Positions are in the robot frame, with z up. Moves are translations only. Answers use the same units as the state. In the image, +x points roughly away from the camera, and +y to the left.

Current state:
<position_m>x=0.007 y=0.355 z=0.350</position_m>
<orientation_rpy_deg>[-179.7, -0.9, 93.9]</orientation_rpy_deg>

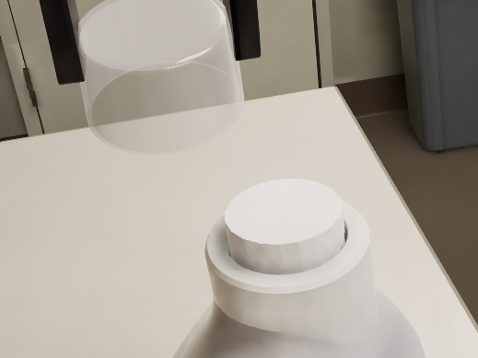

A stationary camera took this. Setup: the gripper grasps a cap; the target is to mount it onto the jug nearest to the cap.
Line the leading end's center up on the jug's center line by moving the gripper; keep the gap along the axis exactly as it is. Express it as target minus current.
x=0.016 y=-0.031 z=0.000

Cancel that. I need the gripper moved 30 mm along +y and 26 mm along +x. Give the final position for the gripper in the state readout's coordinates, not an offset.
x=0.033 y=0.385 z=0.350
